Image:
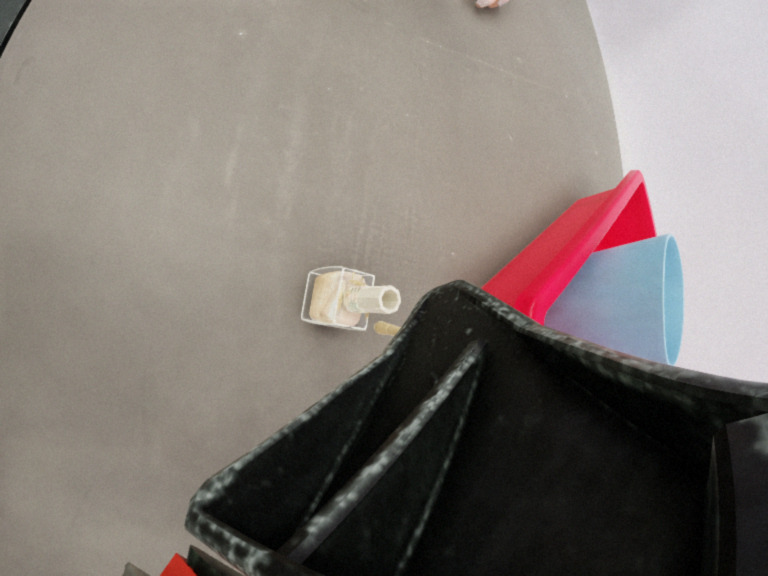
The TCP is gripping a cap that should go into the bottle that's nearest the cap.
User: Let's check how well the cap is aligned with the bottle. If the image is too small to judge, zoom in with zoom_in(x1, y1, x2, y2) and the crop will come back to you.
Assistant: zoom_in(280, 260, 420, 400)
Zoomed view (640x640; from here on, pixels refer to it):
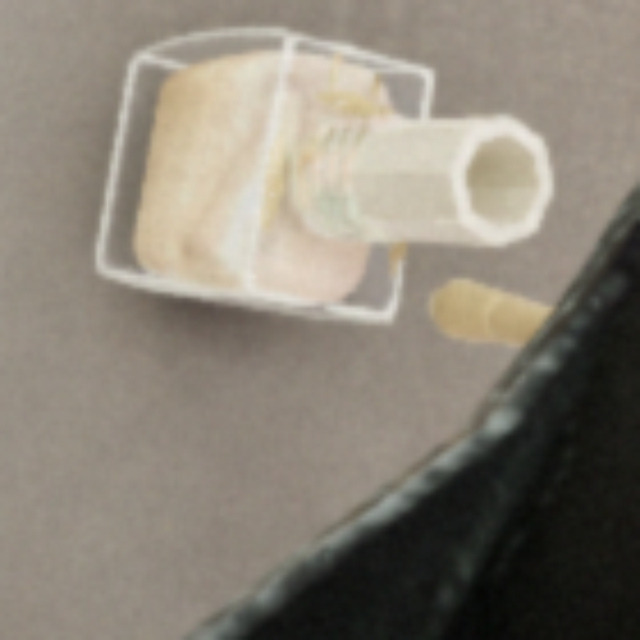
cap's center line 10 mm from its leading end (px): (506, 319)
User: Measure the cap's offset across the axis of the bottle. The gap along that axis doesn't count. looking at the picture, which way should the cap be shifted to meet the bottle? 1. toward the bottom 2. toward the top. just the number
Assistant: 2
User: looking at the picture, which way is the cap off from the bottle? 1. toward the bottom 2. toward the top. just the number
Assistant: 1
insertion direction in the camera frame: [-0.58, 0.02, 0.81]
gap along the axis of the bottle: 9.2 mm
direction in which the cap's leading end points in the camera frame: [-0.51, -0.02, 0.86]
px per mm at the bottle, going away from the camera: 9.3
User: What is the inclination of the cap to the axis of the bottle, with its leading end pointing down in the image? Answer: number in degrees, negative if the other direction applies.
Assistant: -2.7
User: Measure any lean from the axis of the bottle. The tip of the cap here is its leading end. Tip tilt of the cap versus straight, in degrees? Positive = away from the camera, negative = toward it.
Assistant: +4.6°
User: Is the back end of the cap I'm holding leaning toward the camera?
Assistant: Yes.
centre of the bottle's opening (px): (503, 181)
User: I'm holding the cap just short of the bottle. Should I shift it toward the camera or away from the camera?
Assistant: I should shift it away from the camera.
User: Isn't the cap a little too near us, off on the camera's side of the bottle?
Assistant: Yes
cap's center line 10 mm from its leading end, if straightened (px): (516, 313)
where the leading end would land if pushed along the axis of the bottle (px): (375, 296)
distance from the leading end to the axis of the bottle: 16.1 mm
